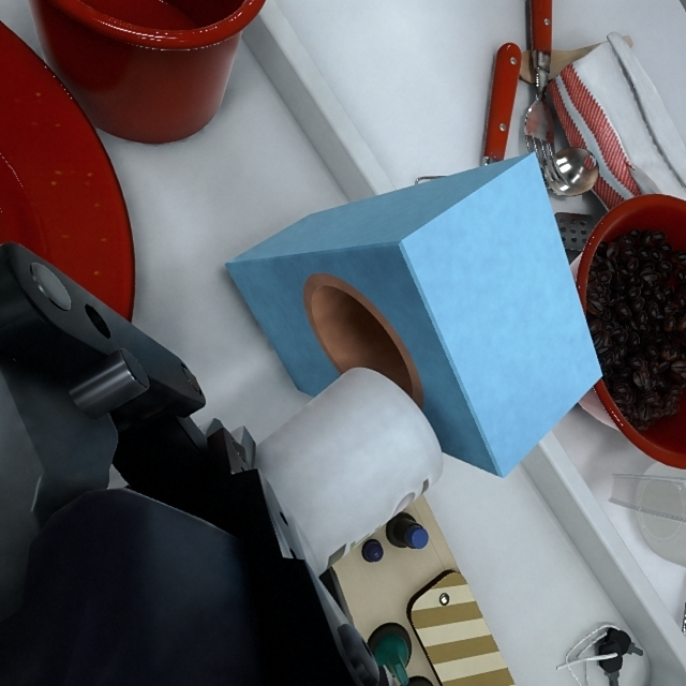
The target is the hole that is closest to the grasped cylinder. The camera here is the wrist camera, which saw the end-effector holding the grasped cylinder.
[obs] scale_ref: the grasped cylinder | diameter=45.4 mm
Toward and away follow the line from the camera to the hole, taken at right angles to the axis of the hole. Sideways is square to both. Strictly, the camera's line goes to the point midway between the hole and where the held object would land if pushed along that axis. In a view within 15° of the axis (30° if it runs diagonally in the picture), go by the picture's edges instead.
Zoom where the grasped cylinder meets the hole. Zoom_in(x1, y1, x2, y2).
zoom_in(140, 230, 510, 600)
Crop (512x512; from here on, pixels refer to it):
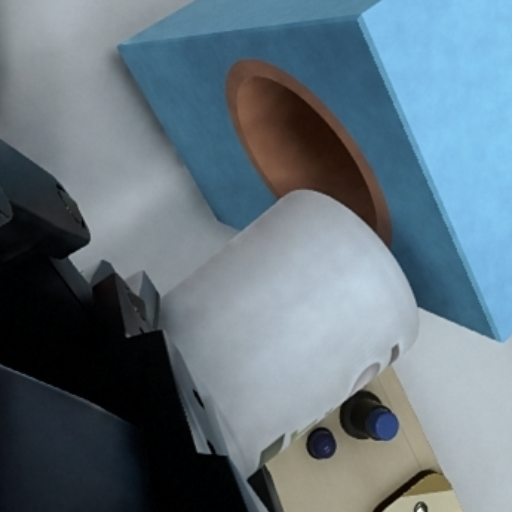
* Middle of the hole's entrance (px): x=301, y=165
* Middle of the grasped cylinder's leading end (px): x=344, y=271
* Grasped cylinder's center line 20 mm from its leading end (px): x=281, y=322
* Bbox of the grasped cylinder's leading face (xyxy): [279, 188, 420, 351]
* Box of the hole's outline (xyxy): [236, 76, 376, 248]
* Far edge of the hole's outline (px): x=278, y=192
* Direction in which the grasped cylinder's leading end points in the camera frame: [0.74, -0.48, 0.48]
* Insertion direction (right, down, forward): [0.75, -0.55, 0.38]
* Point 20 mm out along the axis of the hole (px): x=236, y=214
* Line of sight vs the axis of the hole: 67°
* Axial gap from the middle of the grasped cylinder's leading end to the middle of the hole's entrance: 6 mm
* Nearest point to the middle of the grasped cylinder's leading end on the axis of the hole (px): x=282, y=180
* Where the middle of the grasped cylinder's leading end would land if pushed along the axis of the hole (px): x=362, y=255

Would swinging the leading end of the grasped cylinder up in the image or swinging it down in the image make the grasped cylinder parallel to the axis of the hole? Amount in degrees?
2° up

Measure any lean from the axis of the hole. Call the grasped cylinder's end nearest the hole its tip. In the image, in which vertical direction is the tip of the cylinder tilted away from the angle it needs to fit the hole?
Down

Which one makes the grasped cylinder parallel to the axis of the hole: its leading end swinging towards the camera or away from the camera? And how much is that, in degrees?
7° towards

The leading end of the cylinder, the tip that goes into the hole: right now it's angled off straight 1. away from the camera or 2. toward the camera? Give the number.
1
